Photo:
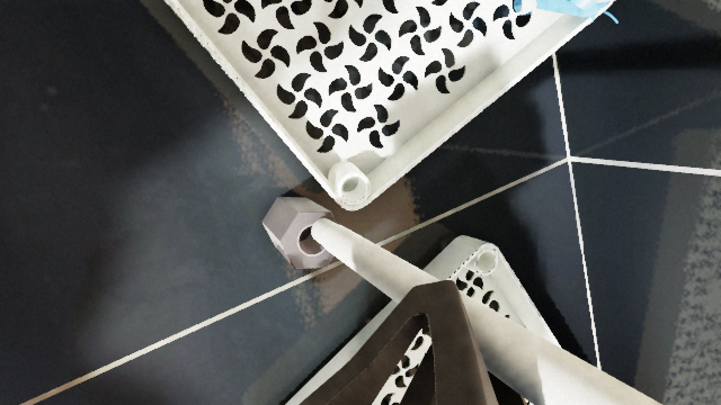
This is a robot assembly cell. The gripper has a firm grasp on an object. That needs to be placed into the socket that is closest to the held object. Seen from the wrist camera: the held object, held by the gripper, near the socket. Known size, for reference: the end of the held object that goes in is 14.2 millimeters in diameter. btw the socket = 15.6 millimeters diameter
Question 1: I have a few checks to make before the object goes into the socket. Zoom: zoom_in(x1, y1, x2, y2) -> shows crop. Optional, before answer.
zoom_in(250, 170, 370, 290)
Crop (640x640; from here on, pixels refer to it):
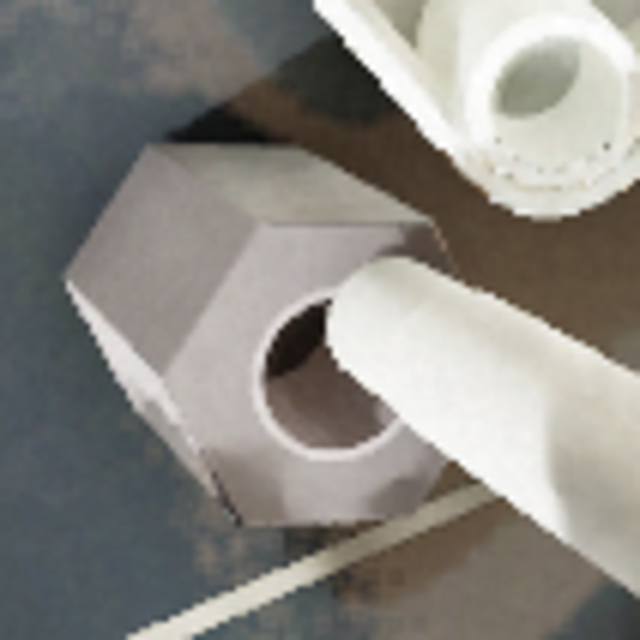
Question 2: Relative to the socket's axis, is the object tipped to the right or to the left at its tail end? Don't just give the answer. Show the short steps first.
Leading end at [386, 318]
30 mm back along its center line: [517, 403]
If it were straight, that would be at [496, 395]
The difference has a component of 20.6 px to the right
At about 10.86 px/mm, that's 20.6 / 10.86 = 1.9 mm
Its tail end leans asin(1.9 / 30) = 4° that way, so its leading end points to the left
Final answer: right
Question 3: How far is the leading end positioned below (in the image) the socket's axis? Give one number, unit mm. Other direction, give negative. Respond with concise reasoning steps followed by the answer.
Leading end at [386, 318], socket at [339, 374]
Gap along the axis ≈ 0.8 mm
Pushed straight in, it lands at [383, 316]
Its miss has a component of 52.9 px toward the top of the picture
Scale that way ≈ 9.84 px/mm
Offset = 52.9 / 9.84 = 5.4 mm
Final answer: -5.4
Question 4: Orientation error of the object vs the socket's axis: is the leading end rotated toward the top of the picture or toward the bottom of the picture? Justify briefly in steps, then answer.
Leading end at [386, 318]
30 mm back along its center line: [517, 403]
If it were straight, that would be at [496, 395]
The difference has a component of 10.0 px toward the bottom of the picture
At about 11.08 px/mm, that's 10.0 / 11.08 = 0.9 mm
Its tail end leans asin(0.9 / 30) = 2° that way, so its leading end points toward the top of the picture
Final answer: up
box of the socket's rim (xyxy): [261, 297, 415, 450]
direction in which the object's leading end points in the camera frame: [-0.45, -0.19, 0.87]
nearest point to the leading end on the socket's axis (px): [341, 376]
